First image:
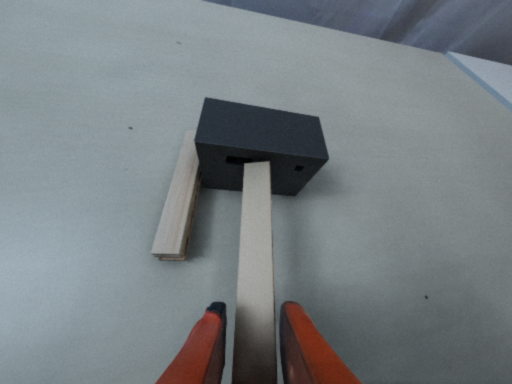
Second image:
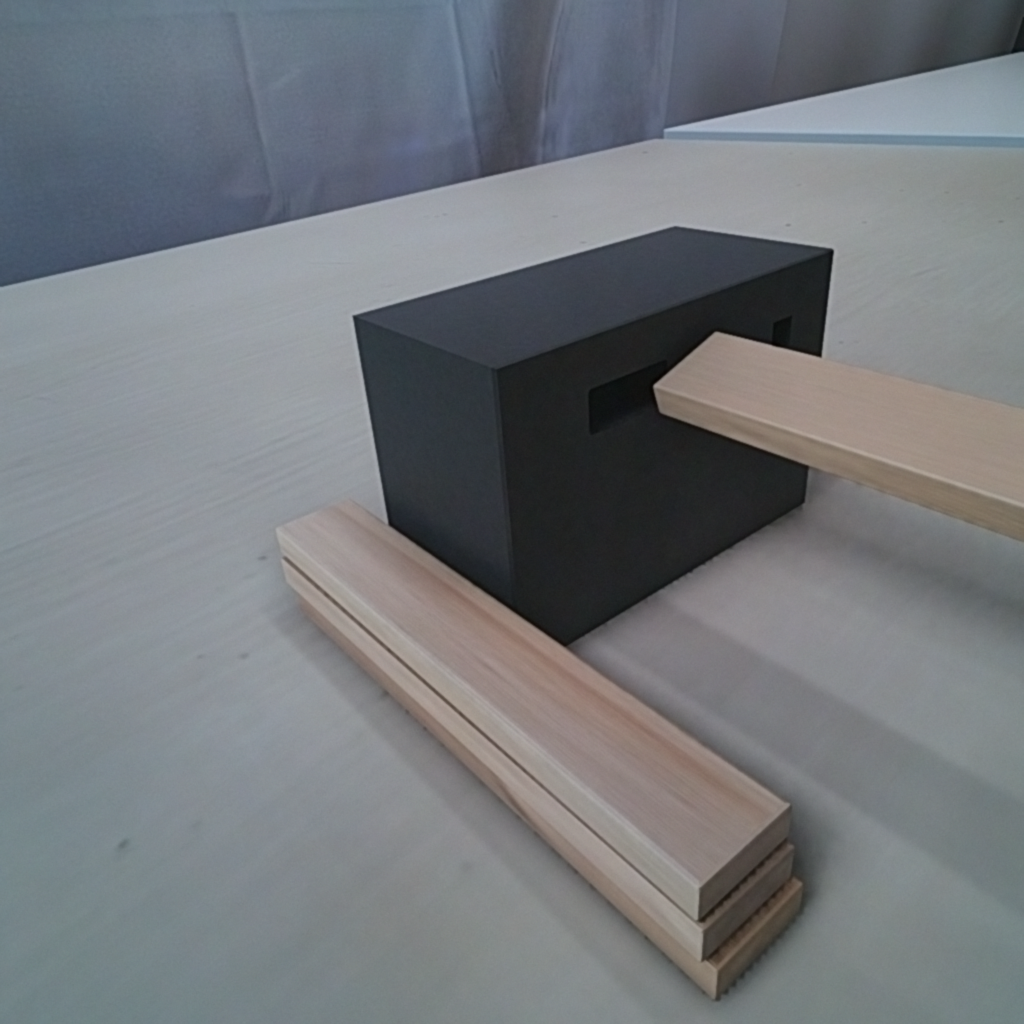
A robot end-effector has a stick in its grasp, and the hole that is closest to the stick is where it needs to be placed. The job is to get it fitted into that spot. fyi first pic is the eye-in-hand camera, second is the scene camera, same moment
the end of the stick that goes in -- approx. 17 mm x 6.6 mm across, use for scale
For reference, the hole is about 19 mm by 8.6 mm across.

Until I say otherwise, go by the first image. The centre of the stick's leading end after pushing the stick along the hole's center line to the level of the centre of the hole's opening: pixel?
[257, 161]
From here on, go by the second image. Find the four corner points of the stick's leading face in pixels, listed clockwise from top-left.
[651, 385], [715, 330], [721, 359], [659, 414]
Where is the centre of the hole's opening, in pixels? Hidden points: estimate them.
[629, 397]
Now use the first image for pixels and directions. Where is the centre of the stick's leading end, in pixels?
[257, 164]
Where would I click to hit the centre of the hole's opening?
[239, 161]
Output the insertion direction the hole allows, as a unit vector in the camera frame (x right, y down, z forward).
[0.01, -0.89, 0.46]
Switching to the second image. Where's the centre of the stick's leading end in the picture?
[687, 371]
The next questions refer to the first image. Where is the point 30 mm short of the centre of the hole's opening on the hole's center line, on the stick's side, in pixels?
[237, 201]
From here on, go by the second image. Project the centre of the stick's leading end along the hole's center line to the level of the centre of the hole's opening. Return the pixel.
[676, 368]
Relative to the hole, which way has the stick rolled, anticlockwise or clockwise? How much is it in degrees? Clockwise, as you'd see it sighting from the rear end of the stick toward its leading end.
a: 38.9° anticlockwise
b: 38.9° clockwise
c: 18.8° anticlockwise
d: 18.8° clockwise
c
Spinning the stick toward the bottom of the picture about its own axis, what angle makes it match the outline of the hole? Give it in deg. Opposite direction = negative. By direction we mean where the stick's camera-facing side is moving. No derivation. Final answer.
-18.8
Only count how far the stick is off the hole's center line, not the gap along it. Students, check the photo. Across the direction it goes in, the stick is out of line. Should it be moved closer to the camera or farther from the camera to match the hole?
Closer
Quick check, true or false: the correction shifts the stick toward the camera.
True
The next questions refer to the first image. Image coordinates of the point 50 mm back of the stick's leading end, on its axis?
[256, 240]
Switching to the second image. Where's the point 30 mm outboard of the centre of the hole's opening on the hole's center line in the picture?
[778, 449]
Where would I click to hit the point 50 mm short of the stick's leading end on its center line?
[976, 458]
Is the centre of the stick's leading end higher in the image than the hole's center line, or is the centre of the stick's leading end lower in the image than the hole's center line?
higher
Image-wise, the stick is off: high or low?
High
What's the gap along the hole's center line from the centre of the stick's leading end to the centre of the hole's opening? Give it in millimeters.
2.6 mm
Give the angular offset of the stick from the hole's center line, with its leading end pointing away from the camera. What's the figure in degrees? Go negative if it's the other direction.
0.4
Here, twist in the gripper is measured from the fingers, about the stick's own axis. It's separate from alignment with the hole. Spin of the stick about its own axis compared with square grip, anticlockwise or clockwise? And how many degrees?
anticlockwise, 11.6°
